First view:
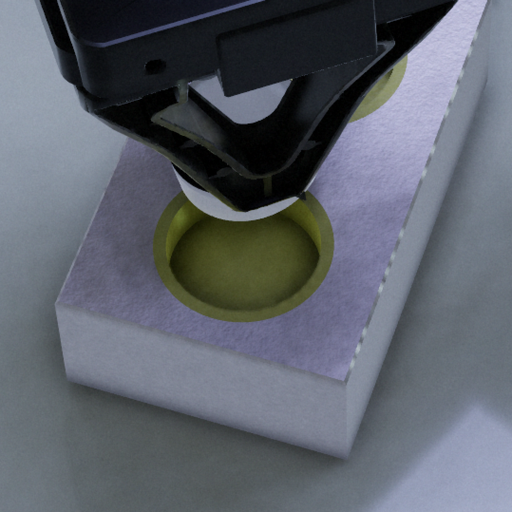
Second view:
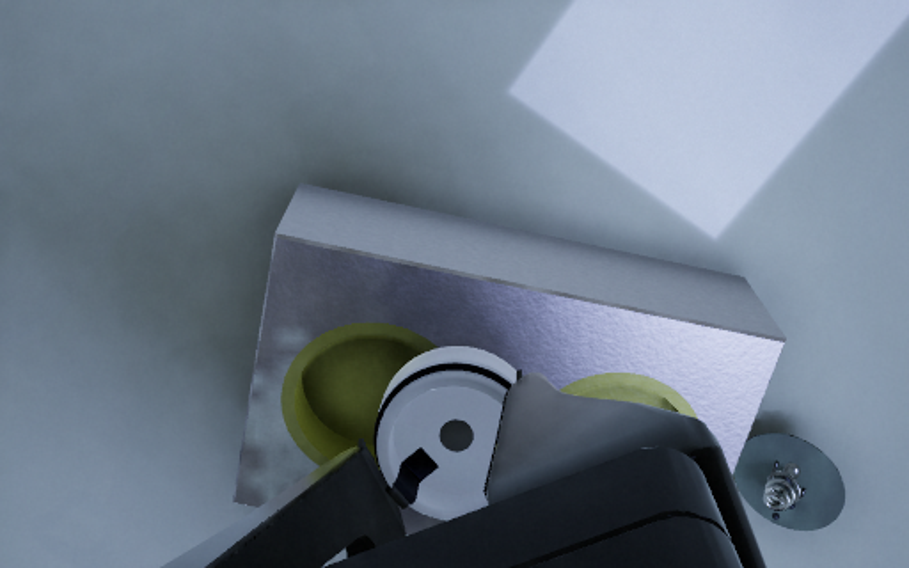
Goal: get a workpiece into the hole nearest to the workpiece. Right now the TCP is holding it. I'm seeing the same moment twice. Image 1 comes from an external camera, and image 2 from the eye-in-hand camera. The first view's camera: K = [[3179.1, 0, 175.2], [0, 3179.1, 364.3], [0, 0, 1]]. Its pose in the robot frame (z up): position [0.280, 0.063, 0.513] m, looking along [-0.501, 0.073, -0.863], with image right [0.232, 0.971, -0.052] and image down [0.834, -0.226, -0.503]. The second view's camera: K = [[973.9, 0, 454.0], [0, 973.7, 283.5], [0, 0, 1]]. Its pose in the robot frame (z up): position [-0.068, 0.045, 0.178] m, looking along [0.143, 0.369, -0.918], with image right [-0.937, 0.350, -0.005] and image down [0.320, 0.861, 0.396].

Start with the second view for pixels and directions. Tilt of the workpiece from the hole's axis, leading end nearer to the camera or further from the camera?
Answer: further
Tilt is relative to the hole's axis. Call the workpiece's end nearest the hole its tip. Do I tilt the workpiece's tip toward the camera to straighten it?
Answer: Yes.
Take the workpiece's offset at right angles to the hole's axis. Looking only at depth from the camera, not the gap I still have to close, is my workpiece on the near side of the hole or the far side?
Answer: It's on the near side.
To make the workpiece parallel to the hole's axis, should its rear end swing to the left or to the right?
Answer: right
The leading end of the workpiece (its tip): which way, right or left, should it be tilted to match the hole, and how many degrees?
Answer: Left, 3°
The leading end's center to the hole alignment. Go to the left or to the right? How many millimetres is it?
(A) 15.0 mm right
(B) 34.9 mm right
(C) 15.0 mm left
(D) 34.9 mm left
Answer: C
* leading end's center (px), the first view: [250, 158]
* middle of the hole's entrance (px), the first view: [243, 244]
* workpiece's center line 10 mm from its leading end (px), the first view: [238, 129]
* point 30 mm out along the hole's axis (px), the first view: [237, 151]
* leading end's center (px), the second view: [458, 420]
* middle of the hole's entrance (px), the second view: [373, 405]
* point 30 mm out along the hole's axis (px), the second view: [357, 508]
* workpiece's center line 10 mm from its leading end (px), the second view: [455, 442]
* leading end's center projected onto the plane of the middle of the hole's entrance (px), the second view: [458, 404]
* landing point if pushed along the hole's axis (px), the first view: [250, 175]
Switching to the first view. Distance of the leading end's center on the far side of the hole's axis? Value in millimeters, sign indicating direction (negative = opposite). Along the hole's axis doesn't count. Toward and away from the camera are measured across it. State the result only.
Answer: 14.9
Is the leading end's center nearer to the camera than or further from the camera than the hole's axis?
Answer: further
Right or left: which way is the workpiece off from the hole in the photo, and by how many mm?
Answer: Right, 2.1 mm
